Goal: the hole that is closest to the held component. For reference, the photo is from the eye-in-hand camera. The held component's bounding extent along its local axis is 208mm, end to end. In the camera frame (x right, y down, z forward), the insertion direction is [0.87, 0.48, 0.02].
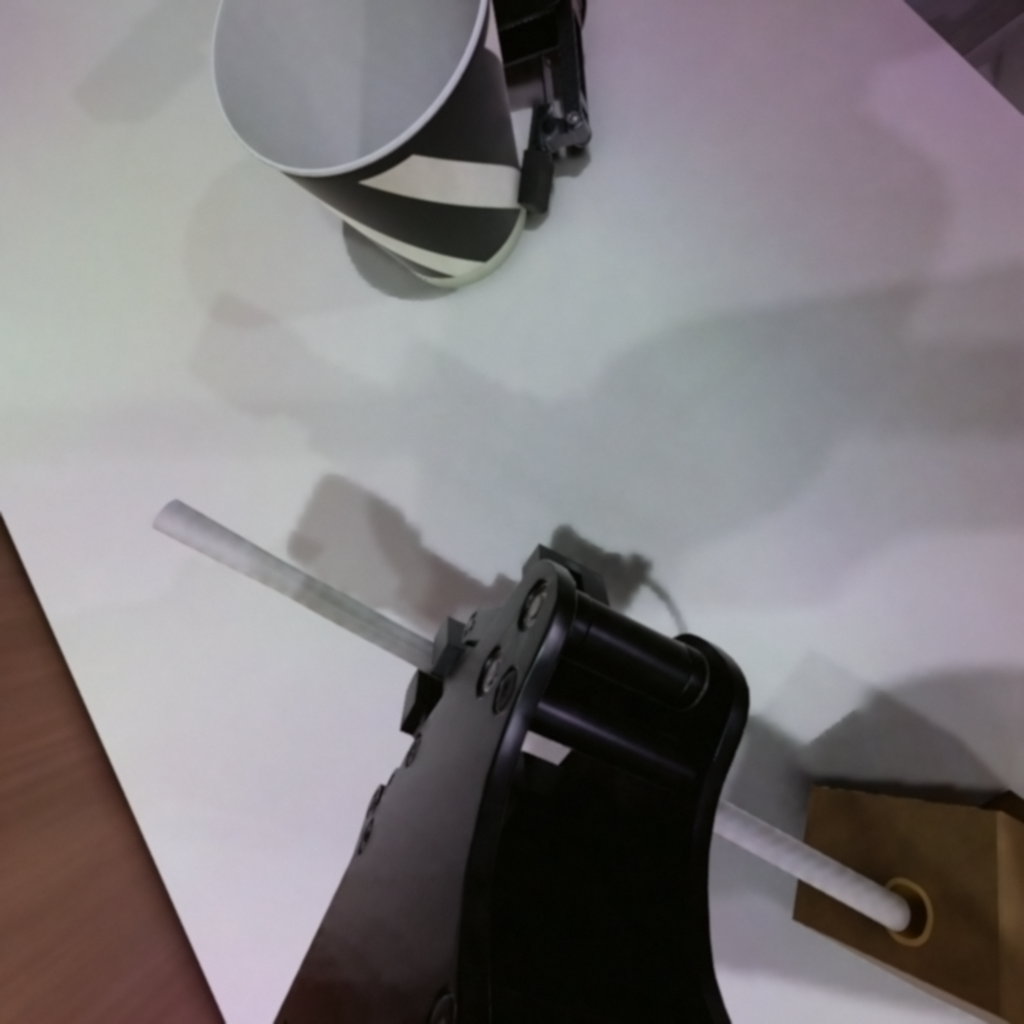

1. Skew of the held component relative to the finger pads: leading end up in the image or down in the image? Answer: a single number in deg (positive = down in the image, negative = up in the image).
0

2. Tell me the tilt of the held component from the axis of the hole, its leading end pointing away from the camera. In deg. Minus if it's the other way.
0

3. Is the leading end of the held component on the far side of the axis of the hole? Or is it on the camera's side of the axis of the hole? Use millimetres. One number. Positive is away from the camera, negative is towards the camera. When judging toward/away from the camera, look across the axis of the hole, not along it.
2

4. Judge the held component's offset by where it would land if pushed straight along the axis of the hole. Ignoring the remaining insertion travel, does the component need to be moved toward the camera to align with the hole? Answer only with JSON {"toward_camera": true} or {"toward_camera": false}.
{"toward_camera": true}

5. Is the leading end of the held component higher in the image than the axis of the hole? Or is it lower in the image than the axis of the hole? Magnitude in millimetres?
lower, 2 mm

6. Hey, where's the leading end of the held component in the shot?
(896, 912)

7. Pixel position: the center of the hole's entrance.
(905, 910)

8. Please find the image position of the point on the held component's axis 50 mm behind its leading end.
(722, 818)

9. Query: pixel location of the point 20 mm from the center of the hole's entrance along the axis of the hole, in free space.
(835, 872)

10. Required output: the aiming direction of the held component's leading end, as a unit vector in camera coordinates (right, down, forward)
[0.88, 0.48, 0.01]

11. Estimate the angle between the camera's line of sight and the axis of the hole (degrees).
43°

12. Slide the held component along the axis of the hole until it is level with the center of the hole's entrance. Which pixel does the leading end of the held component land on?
(897, 913)
